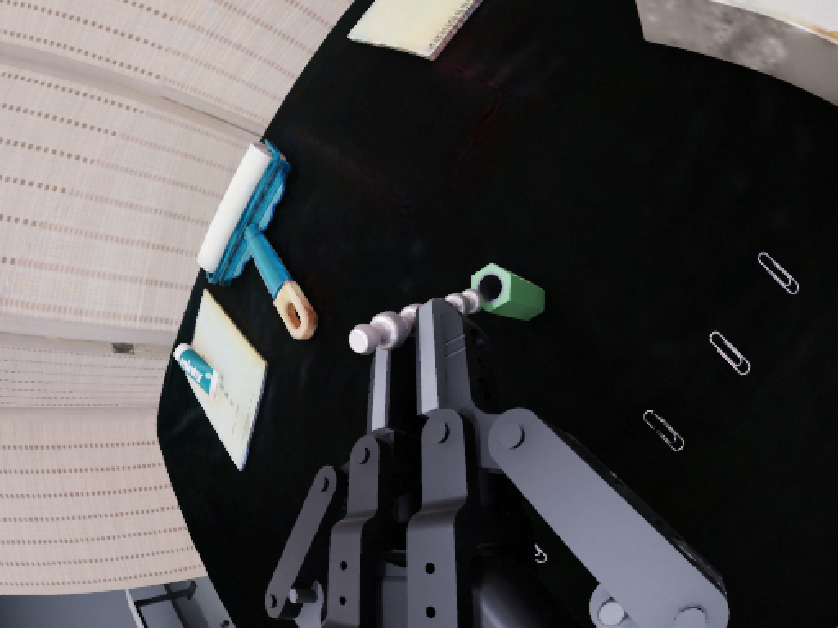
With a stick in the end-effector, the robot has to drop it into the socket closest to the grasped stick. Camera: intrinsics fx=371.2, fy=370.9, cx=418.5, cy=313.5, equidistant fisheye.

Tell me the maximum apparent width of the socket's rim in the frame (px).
27
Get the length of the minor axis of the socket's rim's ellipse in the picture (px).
24
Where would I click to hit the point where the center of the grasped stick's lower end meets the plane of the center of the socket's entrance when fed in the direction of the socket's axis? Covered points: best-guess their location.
(476, 301)
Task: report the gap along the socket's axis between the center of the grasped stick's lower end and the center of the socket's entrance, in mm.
3
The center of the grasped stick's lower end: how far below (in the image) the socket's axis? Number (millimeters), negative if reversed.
8
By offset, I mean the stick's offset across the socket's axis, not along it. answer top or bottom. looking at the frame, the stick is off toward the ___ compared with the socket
bottom
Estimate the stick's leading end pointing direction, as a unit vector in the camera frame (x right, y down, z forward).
[0.49, -0.16, 0.85]
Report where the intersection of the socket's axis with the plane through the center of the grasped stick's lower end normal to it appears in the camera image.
(486, 286)
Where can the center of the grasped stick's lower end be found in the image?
(472, 300)
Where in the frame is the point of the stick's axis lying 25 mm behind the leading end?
(448, 309)
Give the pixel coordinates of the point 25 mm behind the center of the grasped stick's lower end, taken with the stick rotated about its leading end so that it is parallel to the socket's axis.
(442, 293)
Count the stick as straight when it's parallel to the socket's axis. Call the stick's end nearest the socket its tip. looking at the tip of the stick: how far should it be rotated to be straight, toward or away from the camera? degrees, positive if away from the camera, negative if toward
-9.8°
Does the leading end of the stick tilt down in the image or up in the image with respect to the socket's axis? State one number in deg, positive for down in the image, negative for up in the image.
-11.7
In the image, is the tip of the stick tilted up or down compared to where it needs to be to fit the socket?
up
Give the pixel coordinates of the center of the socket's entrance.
(490, 287)
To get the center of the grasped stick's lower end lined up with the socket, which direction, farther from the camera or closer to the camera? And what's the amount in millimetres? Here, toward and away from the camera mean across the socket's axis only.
5 mm closer
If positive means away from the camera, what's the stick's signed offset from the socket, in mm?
+5 mm
